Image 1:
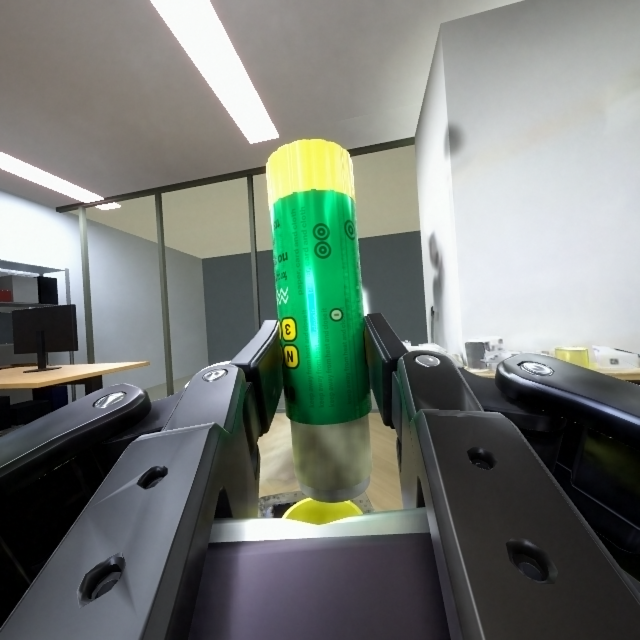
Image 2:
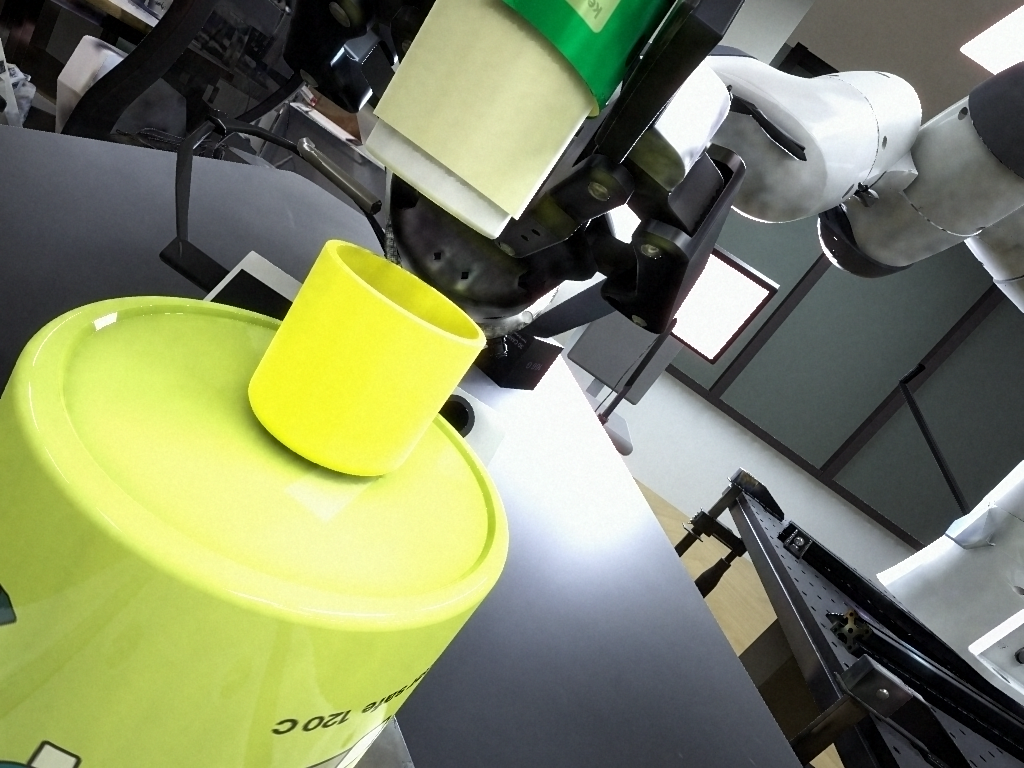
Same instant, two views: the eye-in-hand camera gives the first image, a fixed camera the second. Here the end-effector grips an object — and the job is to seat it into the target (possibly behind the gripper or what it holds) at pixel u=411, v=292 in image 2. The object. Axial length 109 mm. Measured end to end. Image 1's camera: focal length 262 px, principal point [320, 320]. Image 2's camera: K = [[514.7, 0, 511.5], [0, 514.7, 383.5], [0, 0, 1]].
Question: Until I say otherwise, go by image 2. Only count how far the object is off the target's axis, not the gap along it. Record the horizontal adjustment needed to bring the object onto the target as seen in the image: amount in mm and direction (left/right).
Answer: 5.2 mm right
